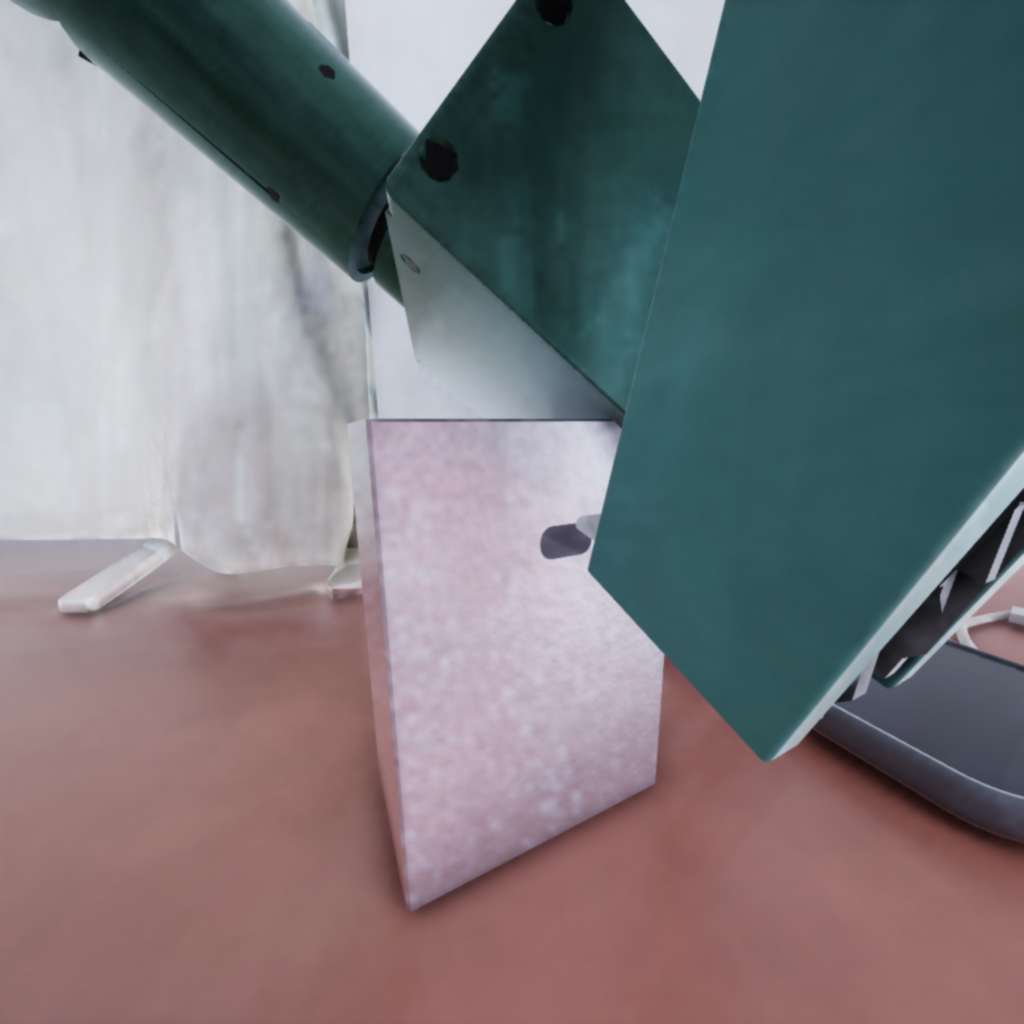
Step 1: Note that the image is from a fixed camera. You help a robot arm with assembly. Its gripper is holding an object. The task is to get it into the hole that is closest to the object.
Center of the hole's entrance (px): (566, 540)
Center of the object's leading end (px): (596, 520)
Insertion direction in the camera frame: [-0.44, -0.17, 0.88]
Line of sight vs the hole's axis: 37°
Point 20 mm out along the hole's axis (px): (643, 572)
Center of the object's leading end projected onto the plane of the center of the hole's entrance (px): (560, 509)

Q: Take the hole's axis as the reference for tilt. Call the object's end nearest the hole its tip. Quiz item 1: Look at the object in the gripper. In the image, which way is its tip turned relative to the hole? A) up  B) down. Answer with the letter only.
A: A

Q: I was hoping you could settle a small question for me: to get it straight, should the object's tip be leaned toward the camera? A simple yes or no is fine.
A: No

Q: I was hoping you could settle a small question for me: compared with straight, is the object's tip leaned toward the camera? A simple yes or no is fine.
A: Yes

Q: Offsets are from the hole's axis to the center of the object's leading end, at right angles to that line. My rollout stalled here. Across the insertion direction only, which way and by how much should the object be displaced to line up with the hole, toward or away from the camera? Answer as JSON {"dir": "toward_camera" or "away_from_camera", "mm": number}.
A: {"dir": "away_from_camera", "mm": 4.0}
